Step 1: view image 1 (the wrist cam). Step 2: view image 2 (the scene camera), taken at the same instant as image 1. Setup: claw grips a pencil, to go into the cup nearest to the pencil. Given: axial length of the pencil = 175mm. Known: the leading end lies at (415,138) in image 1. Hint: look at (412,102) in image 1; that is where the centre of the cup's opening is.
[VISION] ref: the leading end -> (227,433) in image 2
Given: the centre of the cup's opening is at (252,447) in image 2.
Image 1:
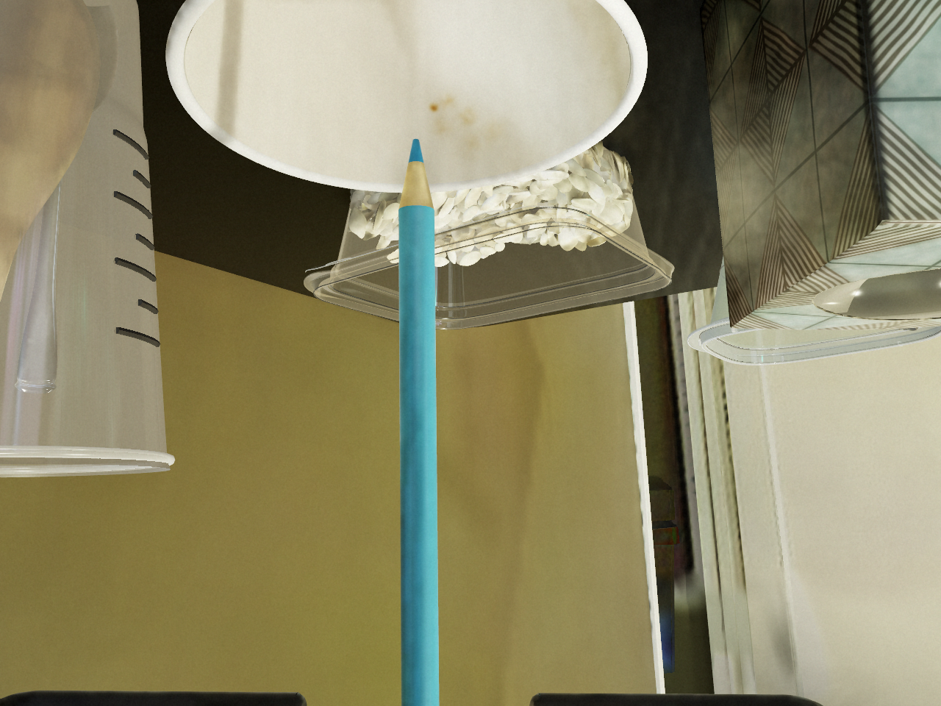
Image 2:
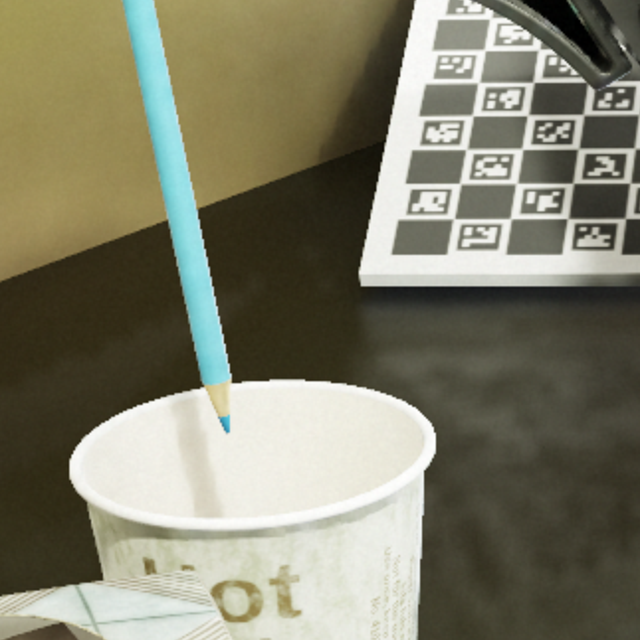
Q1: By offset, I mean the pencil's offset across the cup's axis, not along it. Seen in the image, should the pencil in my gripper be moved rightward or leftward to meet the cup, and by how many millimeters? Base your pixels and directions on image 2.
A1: Rightward, 5.6 mm
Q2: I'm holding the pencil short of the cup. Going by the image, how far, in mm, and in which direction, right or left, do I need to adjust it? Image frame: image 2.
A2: 5.6 mm, right
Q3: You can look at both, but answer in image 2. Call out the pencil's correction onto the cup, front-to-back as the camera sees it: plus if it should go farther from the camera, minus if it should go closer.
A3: +1.0 mm
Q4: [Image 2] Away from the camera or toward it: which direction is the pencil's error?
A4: Toward the camera.
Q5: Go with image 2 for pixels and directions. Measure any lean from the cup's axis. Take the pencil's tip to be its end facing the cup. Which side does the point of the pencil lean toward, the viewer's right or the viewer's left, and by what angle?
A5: The viewer's right, 6.0°
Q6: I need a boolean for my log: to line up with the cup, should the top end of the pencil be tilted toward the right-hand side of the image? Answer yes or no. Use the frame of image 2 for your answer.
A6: yes
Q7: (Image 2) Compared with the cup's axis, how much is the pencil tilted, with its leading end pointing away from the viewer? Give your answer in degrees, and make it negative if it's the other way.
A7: -0.4
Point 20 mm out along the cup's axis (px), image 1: (414,200)
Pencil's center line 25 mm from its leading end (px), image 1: (416,262)
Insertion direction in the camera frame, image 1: [-0.04, -0.98, 0.19]
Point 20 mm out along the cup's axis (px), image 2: (245,371)
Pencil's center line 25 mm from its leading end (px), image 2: (208,339)
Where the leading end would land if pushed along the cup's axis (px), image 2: (229,451)
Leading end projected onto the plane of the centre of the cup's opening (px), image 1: (415,116)
